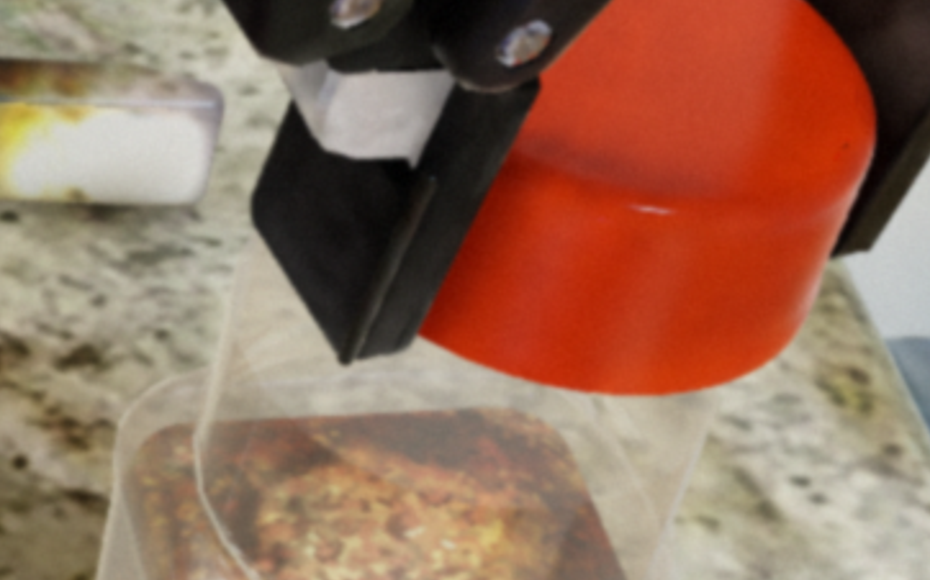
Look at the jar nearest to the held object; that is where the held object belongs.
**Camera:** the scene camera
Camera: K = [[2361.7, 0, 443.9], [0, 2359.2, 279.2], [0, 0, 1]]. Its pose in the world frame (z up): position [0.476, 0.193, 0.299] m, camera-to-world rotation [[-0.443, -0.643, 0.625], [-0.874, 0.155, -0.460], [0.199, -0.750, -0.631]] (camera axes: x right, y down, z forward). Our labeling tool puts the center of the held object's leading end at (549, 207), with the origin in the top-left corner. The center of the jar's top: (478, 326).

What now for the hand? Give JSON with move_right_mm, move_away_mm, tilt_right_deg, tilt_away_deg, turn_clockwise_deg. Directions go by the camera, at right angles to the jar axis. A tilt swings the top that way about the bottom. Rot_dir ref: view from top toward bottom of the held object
{"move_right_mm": -3.6, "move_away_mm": -11.6, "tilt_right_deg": -3, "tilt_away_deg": -2, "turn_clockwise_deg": 0}
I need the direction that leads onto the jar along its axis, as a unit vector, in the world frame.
[0.00, 0.00, -1.00]
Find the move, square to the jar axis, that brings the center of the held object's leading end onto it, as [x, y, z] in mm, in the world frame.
[-6.9, 10.0, 0.0]
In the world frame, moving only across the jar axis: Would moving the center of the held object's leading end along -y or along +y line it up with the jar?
+y
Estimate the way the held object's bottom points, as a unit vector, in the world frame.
[0.01, 0.06, -1.00]
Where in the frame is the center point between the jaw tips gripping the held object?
(556, 261)
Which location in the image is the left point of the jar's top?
(237, 256)
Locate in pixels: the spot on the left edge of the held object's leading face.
(285, 120)
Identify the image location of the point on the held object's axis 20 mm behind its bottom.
(606, 49)
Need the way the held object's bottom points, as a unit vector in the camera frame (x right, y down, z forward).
[-0.25, 0.75, 0.61]
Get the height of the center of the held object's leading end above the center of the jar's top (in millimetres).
8.2 mm
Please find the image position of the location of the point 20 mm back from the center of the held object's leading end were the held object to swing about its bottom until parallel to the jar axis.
(595, 50)
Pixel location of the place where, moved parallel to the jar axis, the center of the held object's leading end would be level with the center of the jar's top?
(531, 267)
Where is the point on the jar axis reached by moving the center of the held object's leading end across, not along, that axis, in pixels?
(495, 265)
